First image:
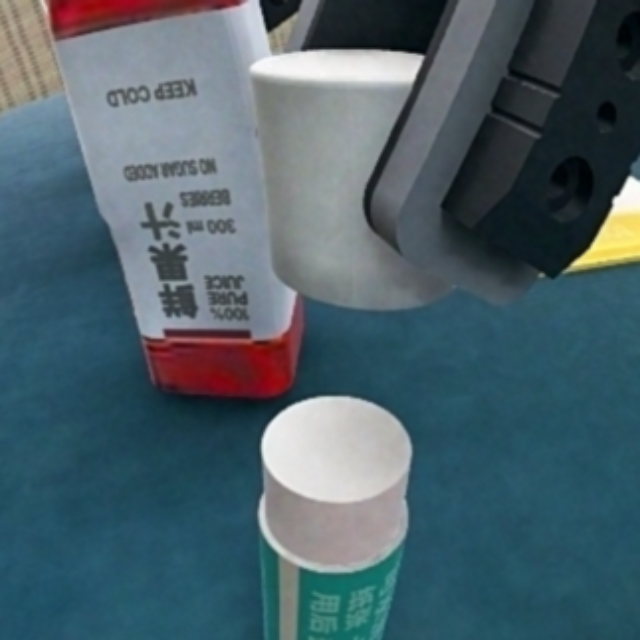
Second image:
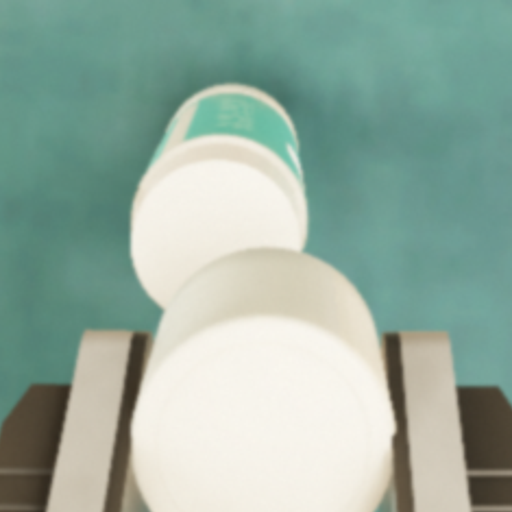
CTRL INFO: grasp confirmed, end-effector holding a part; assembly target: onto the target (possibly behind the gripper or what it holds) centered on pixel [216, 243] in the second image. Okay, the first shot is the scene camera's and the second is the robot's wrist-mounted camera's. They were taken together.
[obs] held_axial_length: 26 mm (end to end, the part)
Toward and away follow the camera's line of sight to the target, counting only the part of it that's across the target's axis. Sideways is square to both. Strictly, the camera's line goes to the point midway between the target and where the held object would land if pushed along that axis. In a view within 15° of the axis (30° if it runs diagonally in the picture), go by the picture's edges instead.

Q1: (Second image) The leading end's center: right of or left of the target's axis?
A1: right
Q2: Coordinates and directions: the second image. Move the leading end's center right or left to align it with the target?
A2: left
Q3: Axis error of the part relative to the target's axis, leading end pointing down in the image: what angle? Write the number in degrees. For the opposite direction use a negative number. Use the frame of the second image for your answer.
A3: -2
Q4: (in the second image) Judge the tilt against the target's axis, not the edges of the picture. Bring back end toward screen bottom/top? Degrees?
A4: Toward screen top, 2°
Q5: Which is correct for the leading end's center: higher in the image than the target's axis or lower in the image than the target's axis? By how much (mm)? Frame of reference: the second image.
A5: 8 mm lower
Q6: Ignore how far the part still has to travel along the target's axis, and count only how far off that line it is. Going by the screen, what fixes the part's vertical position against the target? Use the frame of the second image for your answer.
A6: Bring it higher
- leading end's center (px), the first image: (365, 262)
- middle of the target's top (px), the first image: (336, 443)
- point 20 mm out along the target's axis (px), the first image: (336, 322)
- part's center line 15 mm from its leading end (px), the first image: (363, 151)
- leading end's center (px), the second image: (267, 355)
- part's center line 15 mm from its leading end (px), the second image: (265, 404)
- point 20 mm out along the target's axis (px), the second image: (209, 280)
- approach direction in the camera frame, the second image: [-0.04, -0.08, 1.00]
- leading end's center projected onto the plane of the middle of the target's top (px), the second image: (267, 302)
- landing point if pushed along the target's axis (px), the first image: (364, 402)
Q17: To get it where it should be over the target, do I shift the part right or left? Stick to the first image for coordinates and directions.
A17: left
